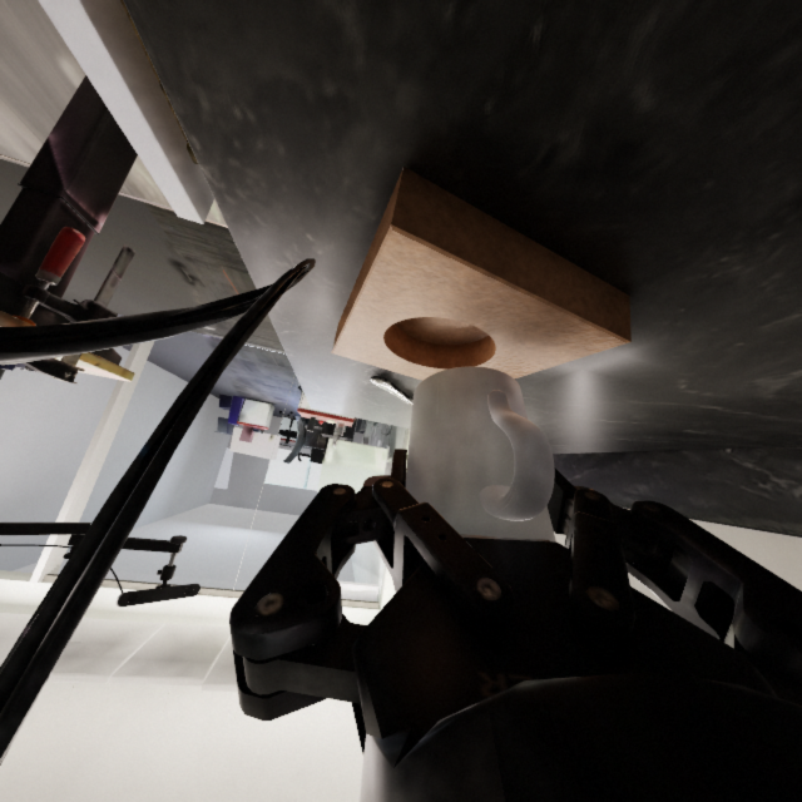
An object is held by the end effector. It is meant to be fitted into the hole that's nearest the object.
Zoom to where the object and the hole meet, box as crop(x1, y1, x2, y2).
crop(280, 260, 600, 580)
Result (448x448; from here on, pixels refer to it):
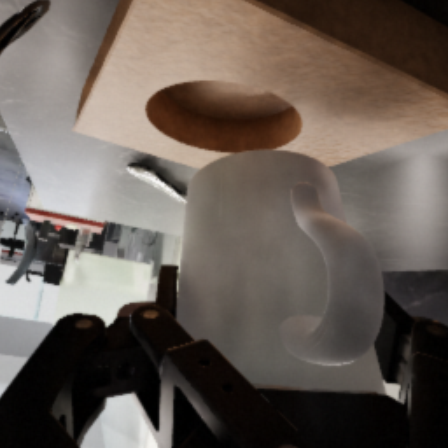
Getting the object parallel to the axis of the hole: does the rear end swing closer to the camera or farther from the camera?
Farther
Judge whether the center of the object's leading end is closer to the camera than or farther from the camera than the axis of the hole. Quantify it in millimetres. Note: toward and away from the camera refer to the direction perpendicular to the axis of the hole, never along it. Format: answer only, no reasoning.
Farther, 5 mm
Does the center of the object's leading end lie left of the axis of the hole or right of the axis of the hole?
Right
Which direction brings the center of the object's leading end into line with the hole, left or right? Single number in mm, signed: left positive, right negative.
21
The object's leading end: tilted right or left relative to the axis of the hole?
Left
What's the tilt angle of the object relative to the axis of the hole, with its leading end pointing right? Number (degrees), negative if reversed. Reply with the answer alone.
-7
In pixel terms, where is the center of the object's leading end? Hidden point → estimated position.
[259, 189]
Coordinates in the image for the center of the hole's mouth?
[221, 123]
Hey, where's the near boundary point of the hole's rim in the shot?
[221, 81]
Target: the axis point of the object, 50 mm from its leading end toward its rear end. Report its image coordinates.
[265, 301]
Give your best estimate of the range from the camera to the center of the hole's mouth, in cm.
18.5 cm
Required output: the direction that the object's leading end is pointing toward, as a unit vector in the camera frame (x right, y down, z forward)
[0.06, -0.87, 0.48]
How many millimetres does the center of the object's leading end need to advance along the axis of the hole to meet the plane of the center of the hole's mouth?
28 mm
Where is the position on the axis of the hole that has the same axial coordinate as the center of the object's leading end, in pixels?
[212, 180]
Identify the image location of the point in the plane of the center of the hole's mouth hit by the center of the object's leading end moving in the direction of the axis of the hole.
[265, 132]
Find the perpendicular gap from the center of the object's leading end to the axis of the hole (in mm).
21 mm
